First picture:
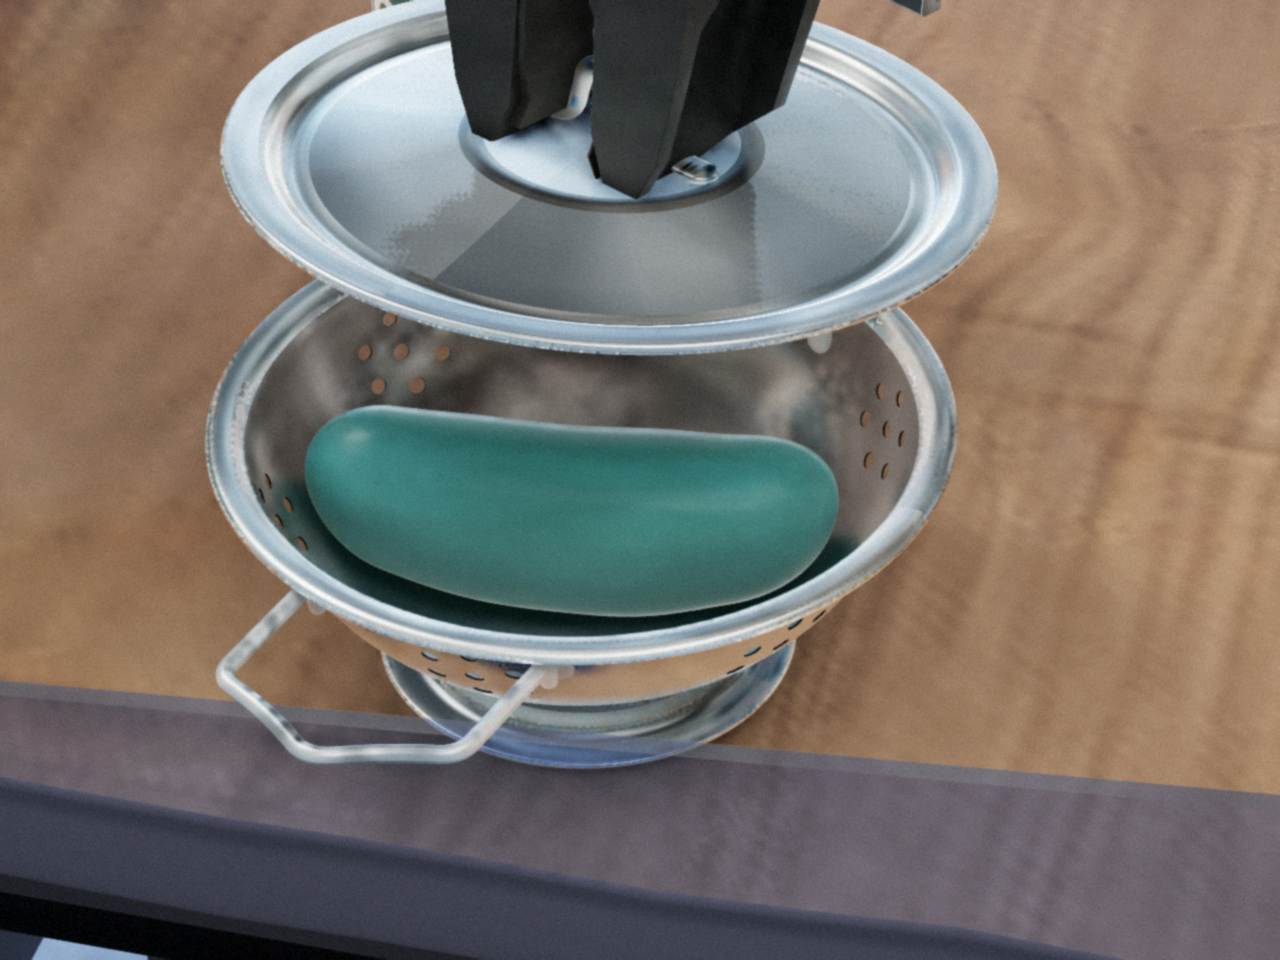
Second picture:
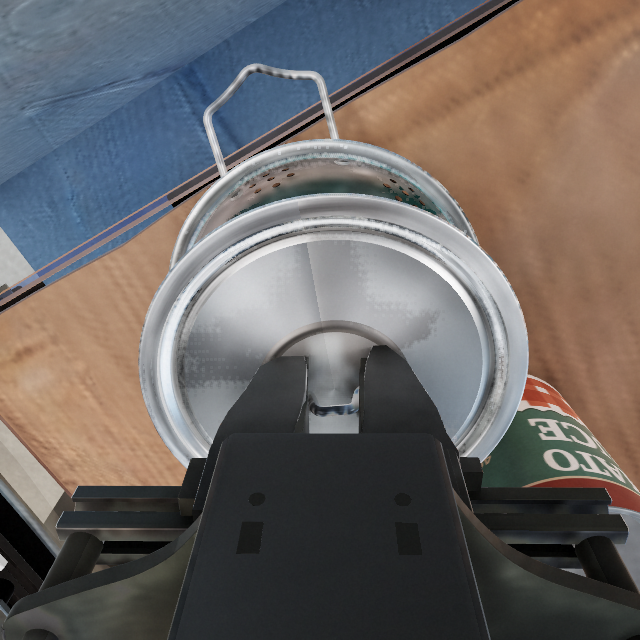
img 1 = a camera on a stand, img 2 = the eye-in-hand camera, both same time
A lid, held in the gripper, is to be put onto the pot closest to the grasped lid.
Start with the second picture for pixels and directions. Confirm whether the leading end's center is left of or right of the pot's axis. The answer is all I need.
right
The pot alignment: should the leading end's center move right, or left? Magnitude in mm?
left, 1.0 mm
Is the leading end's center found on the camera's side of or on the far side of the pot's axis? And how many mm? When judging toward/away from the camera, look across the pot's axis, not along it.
far side, 7.9 mm
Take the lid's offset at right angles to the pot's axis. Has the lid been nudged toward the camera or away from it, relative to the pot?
Away from it
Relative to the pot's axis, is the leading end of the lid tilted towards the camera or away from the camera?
towards
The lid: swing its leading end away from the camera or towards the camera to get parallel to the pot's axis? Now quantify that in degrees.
away, 7 degrees
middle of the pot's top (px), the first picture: (581, 412)
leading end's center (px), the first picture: (610, 168)
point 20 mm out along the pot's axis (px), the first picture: (578, 290)
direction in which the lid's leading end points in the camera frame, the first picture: [-0.05, 0.84, 0.53]
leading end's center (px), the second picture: (333, 378)
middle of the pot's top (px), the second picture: (326, 306)
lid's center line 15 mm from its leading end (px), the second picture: (336, 413)
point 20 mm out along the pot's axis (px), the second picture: (327, 330)
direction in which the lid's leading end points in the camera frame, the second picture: [-0.02, -0.47, 0.88]
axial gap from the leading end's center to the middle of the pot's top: 34.5 mm
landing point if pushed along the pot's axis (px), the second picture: (331, 329)
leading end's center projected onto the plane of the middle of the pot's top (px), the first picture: (615, 383)
